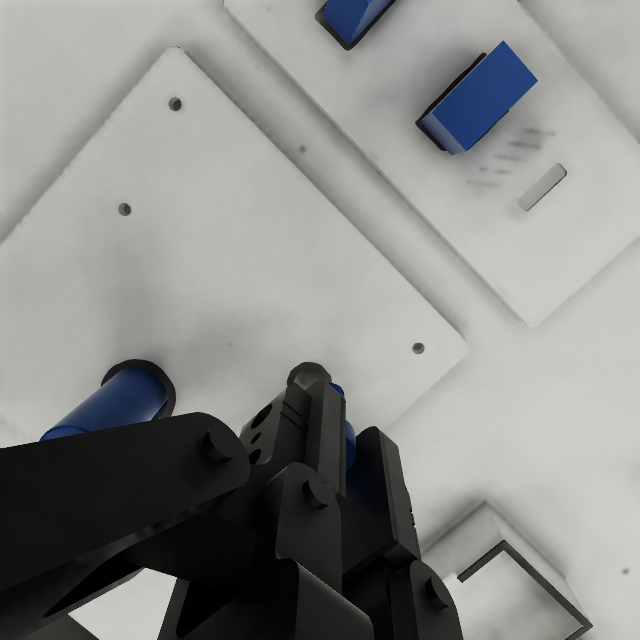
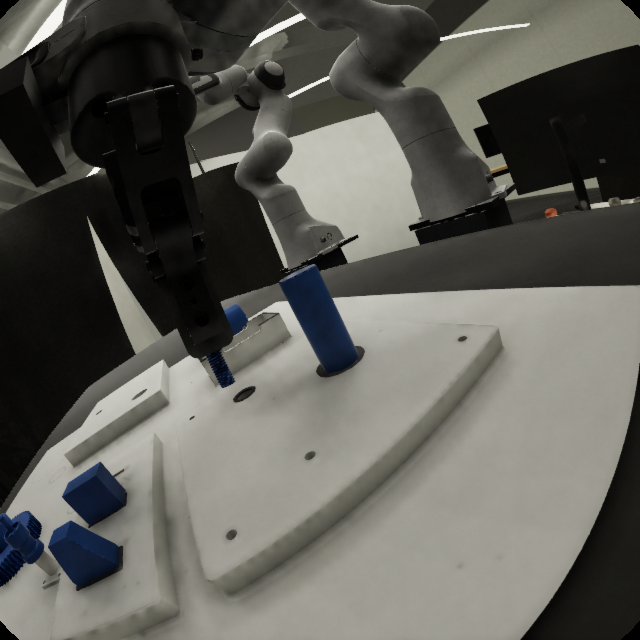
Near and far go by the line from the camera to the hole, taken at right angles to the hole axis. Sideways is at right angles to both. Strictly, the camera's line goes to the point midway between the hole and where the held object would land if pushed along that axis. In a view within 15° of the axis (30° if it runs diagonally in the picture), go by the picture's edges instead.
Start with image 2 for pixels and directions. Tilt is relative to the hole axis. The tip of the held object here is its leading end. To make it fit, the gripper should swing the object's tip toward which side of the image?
Right
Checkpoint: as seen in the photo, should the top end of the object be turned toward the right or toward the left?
left
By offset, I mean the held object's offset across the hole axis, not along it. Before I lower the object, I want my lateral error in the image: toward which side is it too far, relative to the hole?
The left.
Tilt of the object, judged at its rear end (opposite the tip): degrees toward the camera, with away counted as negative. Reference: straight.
-6°
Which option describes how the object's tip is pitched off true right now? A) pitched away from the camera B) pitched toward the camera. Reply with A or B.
B
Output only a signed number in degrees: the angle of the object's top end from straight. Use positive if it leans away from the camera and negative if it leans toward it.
6
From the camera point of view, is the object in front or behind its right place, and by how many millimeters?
Behind, 4 mm
